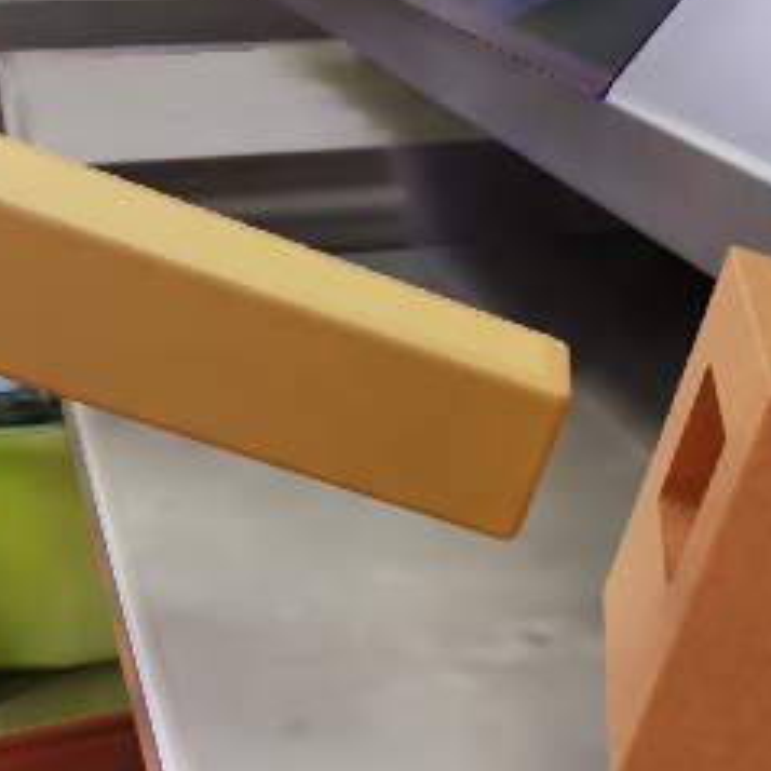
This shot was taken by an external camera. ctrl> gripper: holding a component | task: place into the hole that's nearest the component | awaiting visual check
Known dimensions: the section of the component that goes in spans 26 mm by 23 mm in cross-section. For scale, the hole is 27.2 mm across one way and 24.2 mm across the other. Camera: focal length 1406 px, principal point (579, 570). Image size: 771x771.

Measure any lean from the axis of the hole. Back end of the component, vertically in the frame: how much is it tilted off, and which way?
4°, up
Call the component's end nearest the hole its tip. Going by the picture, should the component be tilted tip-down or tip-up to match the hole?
tip-up
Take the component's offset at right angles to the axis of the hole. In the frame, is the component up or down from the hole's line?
It's down from the line in the frame.
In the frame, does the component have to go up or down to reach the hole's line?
It has to go up in the frame.
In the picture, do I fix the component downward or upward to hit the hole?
Fix it upward in the picture.
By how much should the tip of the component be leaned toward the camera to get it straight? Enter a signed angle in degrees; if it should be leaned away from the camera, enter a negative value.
2°
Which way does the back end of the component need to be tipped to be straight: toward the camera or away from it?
The back end needs to be tipped away from the camera.
